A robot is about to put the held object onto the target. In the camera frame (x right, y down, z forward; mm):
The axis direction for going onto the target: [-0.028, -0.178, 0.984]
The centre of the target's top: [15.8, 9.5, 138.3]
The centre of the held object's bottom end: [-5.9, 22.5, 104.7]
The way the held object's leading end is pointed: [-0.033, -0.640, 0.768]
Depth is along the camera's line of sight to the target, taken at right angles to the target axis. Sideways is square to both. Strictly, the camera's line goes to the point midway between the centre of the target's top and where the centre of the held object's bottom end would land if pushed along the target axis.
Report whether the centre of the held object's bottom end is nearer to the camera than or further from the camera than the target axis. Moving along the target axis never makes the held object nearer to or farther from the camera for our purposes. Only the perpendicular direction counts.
Further
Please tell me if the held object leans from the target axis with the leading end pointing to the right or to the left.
Right
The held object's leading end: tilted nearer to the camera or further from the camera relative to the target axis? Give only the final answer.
Nearer
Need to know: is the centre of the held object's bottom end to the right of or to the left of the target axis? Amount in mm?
24 mm left
